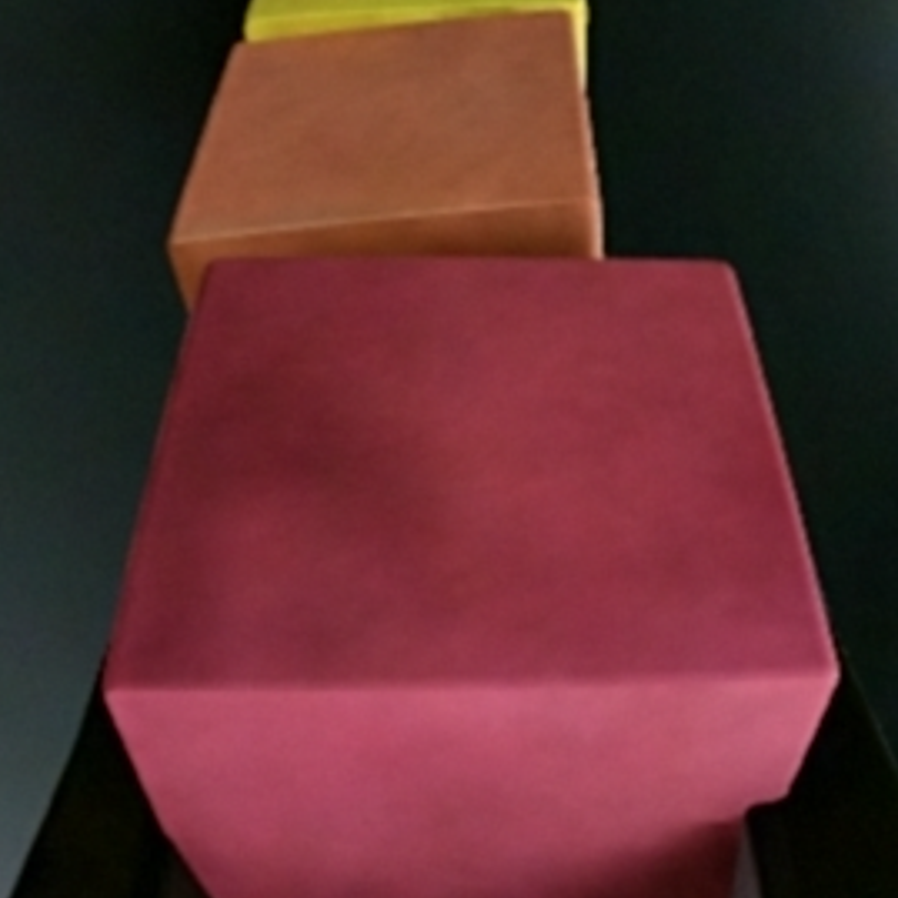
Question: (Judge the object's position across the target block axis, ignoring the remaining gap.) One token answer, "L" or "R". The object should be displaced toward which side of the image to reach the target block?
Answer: L
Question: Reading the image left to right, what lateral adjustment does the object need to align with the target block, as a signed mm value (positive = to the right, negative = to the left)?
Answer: -4.9 mm
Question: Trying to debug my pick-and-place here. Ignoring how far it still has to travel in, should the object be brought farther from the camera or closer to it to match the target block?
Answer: Farther
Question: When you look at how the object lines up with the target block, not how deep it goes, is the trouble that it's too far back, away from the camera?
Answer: No
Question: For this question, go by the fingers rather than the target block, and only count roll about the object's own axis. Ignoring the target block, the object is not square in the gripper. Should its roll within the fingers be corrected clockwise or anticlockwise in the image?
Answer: Anticlockwise
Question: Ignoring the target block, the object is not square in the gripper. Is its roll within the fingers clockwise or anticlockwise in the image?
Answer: Clockwise
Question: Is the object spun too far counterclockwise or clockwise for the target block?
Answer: Clockwise
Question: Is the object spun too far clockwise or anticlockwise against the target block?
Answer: clockwise
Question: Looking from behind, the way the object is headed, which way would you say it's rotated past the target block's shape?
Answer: Clockwise.
